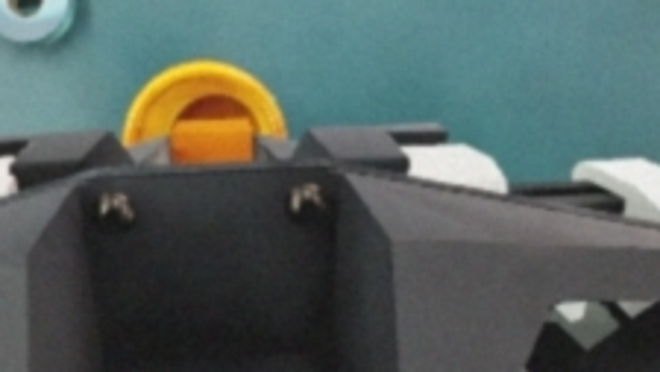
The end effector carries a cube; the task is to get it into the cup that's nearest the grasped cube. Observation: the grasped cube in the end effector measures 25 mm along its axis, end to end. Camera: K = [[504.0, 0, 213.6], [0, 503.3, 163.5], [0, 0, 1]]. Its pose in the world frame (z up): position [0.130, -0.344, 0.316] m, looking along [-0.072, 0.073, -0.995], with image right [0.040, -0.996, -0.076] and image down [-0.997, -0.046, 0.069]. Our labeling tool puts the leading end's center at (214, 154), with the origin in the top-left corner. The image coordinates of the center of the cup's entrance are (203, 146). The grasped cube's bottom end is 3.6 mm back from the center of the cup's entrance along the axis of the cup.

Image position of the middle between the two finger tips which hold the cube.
(213, 157)

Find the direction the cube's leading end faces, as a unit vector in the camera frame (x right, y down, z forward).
[0.02, -0.21, 0.98]

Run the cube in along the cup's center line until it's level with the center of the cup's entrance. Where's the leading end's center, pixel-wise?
(214, 154)

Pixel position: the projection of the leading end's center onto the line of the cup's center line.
(202, 146)

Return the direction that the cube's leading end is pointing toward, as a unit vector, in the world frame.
[0.14, 0.07, -0.99]

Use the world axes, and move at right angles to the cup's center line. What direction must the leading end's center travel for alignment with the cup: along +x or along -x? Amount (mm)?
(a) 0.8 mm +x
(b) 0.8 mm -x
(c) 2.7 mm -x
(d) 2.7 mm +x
d

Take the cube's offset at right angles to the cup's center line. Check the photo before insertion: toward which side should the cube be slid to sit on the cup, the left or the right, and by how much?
The left, 4.2 mm

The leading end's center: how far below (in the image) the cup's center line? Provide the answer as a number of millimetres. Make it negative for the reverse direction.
2.8

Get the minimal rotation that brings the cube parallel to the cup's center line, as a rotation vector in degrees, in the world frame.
[-4, 8, 0]

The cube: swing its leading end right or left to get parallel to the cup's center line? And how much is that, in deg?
Right, 3°
